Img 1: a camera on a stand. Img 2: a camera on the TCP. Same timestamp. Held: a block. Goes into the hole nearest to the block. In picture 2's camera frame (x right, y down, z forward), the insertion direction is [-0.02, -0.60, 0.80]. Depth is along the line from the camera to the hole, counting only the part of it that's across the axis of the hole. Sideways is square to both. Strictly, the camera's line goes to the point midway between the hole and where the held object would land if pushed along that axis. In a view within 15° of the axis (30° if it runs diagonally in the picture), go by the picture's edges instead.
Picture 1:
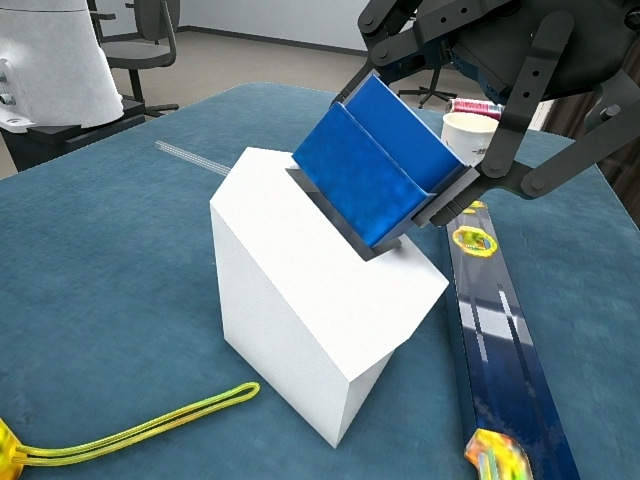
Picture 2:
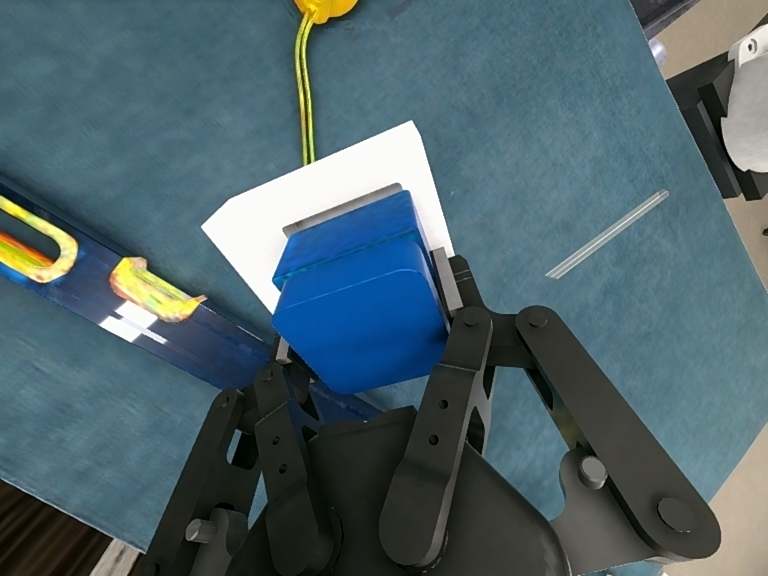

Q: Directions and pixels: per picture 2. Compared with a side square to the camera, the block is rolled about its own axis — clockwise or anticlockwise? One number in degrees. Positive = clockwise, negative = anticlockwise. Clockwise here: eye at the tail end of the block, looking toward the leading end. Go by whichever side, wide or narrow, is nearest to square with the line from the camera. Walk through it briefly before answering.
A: Across its leading end, its midline runs from [319, 281] to [428, 244]
Square to the camera, that would run from [312, 263] to [430, 264]
So it's rolled about 24° anticlockwise
Answer: -24
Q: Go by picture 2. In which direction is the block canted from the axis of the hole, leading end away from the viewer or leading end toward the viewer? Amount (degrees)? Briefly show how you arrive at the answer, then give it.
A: If it were straight, the block would be seen about 32° from end-on
It's seen about 35° from end-on
Its tail end leans 35 - 32 = 3° away from the viewer, so its leading end points toward the viewer
Answer: 3 degrees toward
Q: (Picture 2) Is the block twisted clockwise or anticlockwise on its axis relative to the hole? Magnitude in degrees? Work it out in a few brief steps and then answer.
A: Across its leading end, its midline runs from [319, 281] to [428, 244]
Matched to the hole, that would run from [319, 281] to [429, 244]
So it's rolled about 1° anticlockwise
Answer: 1 degree anticlockwise
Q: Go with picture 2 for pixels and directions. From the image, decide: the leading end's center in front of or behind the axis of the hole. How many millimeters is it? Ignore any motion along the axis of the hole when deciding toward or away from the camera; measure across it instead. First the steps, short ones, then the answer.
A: Picture 2: leading end at [371, 263], hole at [363, 258]
Picture 1: leading end at [351, 199], hole at [349, 209]
Let g be the gap along the axis, d the offset away from picture 2's camera, and s the offset to the right in picture 2
s ≈ 4.3 mm
In picture 2 it looks 2.7 mm out along the axis: 0.52 g + 0.85 d - 0.02 s = 2.7
In picture 1 it looks 5.1 mm out along the axis: 0.94 g + 0.25 d + 0.21 s = 5.1
Solving: g = 4.3 mm, d = 0.7 mm
Answer: 0.7 mm behind
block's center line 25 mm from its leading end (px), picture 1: [383, 167]
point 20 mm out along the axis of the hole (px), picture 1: [373, 183]
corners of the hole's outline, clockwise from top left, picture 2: [280, 228], [399, 180], [436, 284], [337, 315]
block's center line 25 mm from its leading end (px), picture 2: [371, 294]
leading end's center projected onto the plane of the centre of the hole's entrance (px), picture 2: [371, 259]
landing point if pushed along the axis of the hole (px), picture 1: [346, 204]
